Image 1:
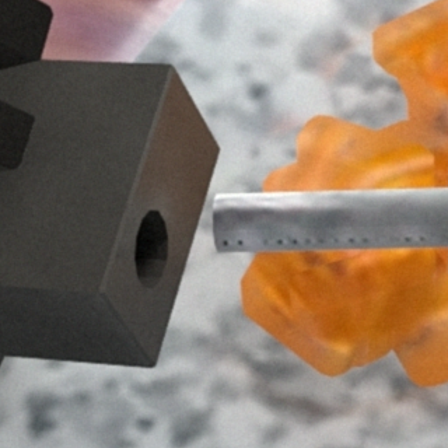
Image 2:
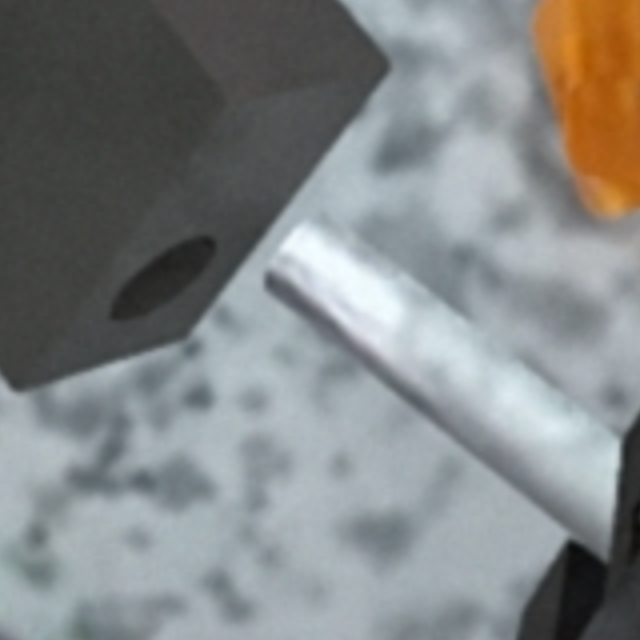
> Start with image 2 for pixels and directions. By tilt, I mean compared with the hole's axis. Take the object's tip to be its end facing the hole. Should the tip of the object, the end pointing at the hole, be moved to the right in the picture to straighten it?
Yes
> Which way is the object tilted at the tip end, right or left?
Left
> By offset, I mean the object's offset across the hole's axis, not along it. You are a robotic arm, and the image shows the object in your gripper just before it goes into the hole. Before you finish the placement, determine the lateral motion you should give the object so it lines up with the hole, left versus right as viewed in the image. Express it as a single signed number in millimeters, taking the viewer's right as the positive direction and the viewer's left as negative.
-10 mm
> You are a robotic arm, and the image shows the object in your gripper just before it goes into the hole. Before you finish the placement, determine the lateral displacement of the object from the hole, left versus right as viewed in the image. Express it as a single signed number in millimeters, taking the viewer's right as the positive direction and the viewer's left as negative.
+10 mm
